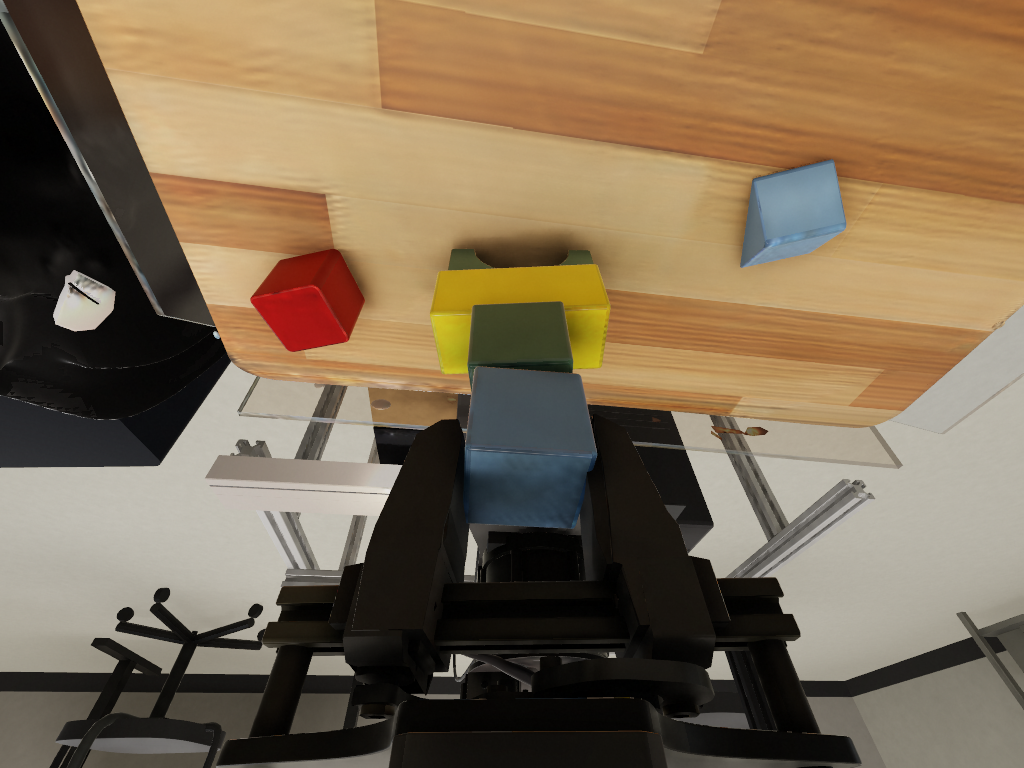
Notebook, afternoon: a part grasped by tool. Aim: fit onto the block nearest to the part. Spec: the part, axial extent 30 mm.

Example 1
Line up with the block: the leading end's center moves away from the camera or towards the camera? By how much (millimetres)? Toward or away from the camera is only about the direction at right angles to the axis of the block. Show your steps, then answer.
Leading end at (522, 408), block at (521, 400)
Gap along the axis ≈ 2.6 mm
Pushed straight on, it lands at (522, 401)
Its miss has a component of 1.0 px away from the camera
Scale that way ≈ 2.35 px/mm
Offset = 1.0 / 2.35 = 0.4 mm
=> Towards, 0.4 mm
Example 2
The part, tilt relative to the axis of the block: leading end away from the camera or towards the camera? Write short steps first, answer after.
If it were straight, the part would be seen about 47° from end-on
It's seen about 42° from end-on
Its tail end leans 47 - 42 = 5° towards the camera, so its leading end points away from the camera
=> Away
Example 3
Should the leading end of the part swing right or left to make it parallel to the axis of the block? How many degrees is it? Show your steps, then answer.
Leading end at (522, 408)
30 mm back along its center line: (524, 493)
If it were straight, that would be at (527, 500)
The difference has a component of 2.3 px left
At about 4.23 px/mm, that's 2.3 / 4.23 = 0.5 mm
Its tail end leans asin(0.5 / 30) = 1° that way, so its leading end points right
=> Left, 1°
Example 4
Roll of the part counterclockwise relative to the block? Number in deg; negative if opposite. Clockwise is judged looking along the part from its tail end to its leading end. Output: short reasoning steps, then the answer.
Across its leading end, its midline runs from (472, 404) to (572, 411)
Matched to the block, that would run from (472, 409) to (573, 406)
So it's rolled about 7° clockwise
=> -7
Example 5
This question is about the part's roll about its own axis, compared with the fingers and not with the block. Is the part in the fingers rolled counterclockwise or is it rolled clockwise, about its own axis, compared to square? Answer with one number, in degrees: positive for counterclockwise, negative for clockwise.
-8
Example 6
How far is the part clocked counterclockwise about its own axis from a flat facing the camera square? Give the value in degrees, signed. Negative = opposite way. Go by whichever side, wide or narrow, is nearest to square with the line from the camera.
-7
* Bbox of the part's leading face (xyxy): [471, 364, 581, 445]
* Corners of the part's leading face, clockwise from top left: (474, 364), (581, 372), (564, 445), (471, 439)
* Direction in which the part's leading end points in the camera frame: [0.01, -0.62, 0.78]
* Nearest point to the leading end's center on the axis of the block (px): (522, 407)
